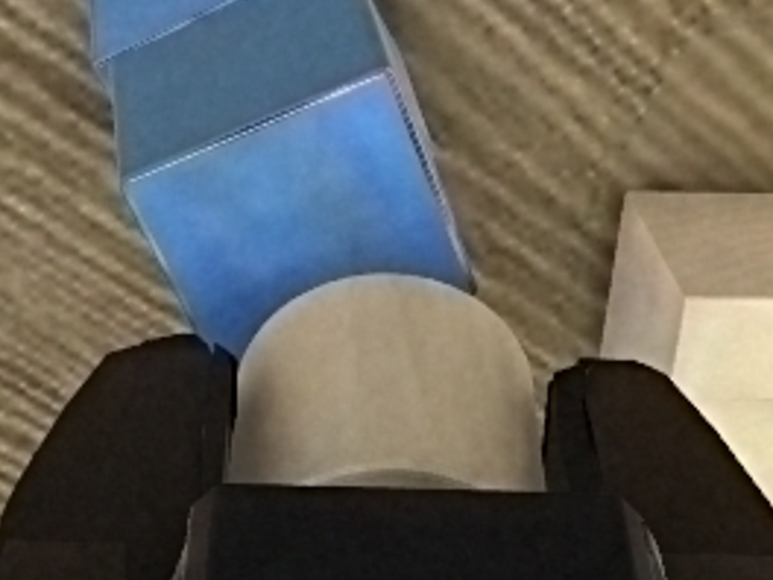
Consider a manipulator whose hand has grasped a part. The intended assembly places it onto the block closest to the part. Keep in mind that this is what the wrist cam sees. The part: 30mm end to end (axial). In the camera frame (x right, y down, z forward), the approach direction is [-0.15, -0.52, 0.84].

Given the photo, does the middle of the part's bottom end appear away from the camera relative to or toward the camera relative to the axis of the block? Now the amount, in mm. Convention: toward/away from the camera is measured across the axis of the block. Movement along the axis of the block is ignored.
away, 10 mm
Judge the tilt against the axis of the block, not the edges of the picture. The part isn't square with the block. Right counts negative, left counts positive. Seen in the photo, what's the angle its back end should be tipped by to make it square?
-8°
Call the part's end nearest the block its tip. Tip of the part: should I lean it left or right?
Left.
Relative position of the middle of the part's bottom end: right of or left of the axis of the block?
right
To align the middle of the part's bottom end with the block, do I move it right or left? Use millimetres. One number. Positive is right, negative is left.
-4
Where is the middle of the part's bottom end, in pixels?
(384, 396)
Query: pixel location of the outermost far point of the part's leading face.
(411, 511)
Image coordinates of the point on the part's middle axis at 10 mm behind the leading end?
(385, 458)
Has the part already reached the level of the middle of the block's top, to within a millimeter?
no
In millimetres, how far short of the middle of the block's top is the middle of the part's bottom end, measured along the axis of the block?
17 mm
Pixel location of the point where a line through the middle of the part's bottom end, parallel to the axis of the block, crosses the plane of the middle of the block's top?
(362, 308)
